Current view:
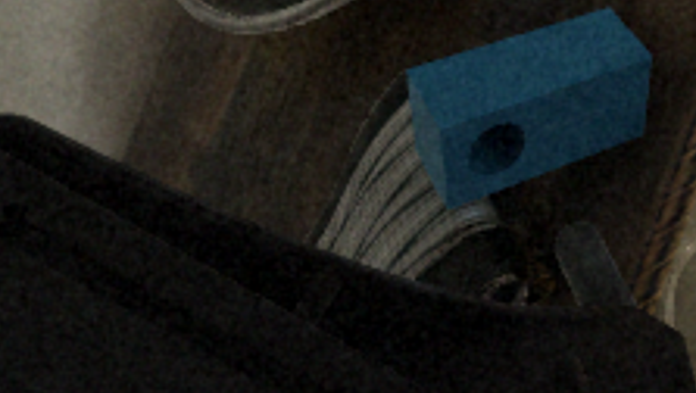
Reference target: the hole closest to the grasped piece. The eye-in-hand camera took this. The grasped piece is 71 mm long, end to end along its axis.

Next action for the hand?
Swing the grasped piece's tail end 5.1 degrees right and 8.3 degrees away from the camera, pivoting on its leading end. Shift the grasped piece 4.0 mm left and 5.3 mm towards the camera. Then slide it straight in.
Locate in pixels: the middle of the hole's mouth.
(497, 149)
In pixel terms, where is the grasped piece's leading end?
(573, 236)
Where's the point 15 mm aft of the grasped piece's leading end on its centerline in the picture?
(598, 287)
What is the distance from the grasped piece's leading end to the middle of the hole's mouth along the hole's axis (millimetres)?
28.2 mm
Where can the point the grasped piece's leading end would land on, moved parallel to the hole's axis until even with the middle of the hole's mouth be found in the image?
(519, 152)
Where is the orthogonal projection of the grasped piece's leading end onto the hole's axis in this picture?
(551, 236)
